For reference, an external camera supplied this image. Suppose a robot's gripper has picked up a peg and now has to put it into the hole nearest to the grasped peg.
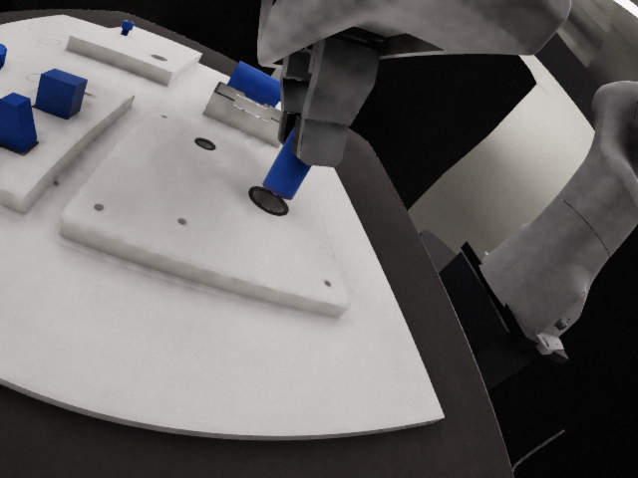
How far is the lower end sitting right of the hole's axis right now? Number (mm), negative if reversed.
1
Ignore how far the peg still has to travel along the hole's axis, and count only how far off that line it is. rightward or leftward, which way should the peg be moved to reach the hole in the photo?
leftward
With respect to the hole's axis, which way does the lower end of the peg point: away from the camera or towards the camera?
Towards
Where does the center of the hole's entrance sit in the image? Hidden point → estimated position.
(269, 200)
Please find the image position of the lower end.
(276, 191)
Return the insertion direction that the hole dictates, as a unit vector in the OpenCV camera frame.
[-0.54, 0.69, 0.47]
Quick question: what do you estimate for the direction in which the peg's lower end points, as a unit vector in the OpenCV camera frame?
[-0.50, 0.83, 0.27]
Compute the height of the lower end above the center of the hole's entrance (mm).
7 mm
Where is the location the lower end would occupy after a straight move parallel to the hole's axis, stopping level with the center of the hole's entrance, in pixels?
(269, 203)
